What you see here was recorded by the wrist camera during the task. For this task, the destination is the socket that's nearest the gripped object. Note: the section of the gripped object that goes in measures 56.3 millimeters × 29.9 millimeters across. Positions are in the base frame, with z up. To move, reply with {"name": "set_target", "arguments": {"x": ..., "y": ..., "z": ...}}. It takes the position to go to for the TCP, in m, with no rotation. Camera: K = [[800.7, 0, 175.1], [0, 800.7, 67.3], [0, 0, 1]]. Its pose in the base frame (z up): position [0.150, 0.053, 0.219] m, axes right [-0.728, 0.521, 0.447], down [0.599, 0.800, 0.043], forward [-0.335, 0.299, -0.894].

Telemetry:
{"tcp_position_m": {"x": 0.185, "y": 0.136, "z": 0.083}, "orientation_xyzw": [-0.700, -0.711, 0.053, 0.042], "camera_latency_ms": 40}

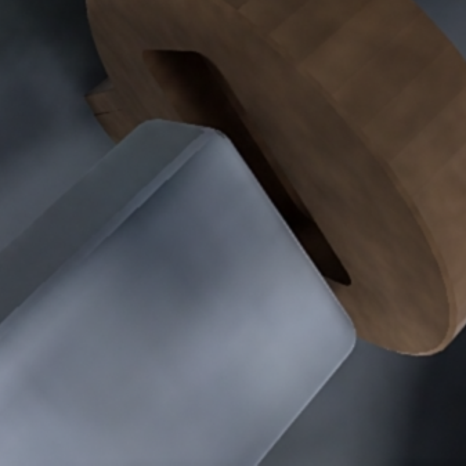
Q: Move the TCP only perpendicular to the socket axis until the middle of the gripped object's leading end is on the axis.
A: {"name": "set_target", "arguments": {"x": 0.185, "y": 0.128, "z": 0.078}}
